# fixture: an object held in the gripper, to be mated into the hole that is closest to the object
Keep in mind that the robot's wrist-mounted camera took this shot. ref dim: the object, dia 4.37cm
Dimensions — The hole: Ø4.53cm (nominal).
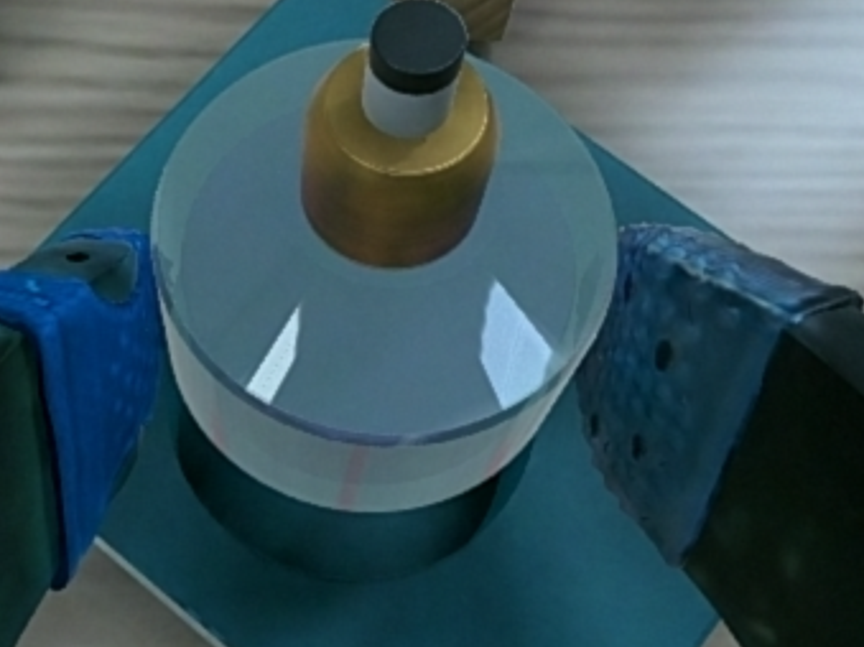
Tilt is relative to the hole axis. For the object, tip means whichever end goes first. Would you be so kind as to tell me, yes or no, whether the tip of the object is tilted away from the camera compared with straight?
No

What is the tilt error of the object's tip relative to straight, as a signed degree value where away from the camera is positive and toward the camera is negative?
-5°

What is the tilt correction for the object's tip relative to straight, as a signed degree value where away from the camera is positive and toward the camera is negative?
+5°

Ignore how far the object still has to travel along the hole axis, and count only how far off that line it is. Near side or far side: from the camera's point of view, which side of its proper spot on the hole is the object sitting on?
Far side

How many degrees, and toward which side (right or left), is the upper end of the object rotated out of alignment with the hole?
2° to the left
